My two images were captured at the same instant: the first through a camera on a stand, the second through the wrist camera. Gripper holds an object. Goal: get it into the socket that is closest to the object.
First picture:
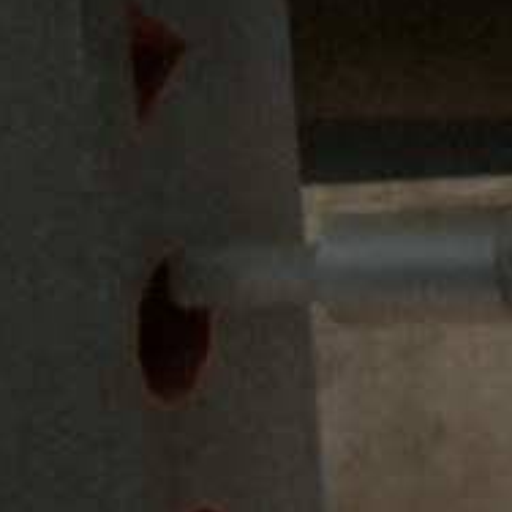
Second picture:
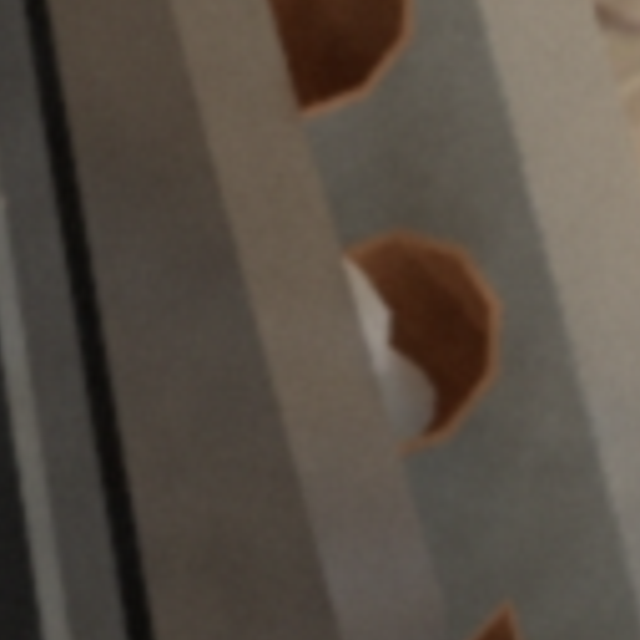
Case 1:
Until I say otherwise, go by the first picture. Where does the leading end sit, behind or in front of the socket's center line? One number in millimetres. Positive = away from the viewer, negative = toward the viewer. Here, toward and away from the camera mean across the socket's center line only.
-1.4

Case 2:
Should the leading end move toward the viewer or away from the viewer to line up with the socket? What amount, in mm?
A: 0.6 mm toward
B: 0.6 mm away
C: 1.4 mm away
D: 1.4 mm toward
C

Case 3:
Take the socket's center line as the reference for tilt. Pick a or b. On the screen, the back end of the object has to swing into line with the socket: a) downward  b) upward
a

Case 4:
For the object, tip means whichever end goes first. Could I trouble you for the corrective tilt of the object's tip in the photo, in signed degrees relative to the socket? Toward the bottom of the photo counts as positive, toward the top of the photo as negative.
-6°

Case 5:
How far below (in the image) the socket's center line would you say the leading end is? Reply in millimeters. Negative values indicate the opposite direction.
-4.0

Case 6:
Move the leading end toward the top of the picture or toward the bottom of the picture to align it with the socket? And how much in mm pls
Down, 4.0 mm

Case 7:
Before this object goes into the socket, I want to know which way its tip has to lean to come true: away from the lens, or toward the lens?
Toward the lens

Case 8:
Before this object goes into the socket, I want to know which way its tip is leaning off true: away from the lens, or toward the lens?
Away from the lens
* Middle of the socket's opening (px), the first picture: (175,326)
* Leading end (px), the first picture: (182,278)
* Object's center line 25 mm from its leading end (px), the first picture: (455,266)
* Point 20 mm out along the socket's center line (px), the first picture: (393,346)
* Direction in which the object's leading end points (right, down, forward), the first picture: [-0.86, 0.08, 0.51]
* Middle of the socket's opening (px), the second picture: (389,344)
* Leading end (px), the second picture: (397,404)
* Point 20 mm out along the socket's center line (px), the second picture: (256,216)
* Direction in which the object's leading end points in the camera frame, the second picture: [0.29, 0.27, 0.92]
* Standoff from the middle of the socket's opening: 1.1 mm
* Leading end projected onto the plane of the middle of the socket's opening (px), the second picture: (403,410)
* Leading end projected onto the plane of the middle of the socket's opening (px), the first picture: (171,278)

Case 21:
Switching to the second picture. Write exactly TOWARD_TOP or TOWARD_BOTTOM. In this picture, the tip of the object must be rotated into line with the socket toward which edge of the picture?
TOWARD_BOTTOM

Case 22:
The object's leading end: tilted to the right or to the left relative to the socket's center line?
Left

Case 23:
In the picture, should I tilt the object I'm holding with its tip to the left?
No
